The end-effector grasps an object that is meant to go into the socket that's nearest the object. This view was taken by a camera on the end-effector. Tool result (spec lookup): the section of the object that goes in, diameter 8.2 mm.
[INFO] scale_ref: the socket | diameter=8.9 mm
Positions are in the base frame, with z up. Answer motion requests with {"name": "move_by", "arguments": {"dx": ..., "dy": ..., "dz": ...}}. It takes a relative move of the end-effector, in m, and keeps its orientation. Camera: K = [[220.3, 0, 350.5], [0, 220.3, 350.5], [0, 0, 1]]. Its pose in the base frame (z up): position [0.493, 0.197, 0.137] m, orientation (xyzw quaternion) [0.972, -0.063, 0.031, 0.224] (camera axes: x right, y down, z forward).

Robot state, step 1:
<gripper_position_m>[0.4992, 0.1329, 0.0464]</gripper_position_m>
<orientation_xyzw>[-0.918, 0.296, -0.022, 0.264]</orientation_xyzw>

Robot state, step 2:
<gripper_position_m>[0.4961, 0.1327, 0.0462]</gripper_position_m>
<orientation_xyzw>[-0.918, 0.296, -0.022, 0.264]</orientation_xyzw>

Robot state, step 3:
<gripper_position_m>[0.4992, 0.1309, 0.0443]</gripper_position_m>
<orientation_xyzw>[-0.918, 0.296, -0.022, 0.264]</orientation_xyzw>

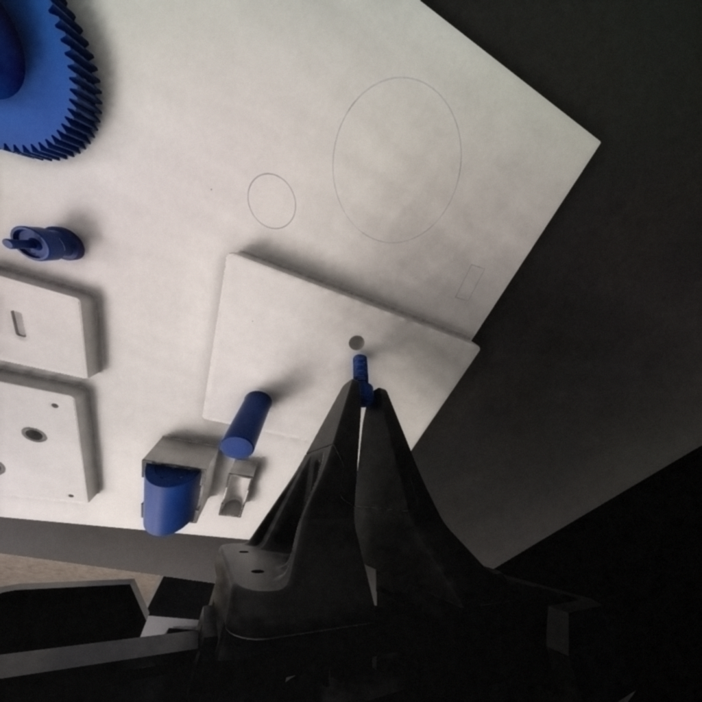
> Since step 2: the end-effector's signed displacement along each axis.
[0.0031, -0.0018, -0.0019]
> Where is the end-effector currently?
[0.4992, 0.1309, 0.0443]
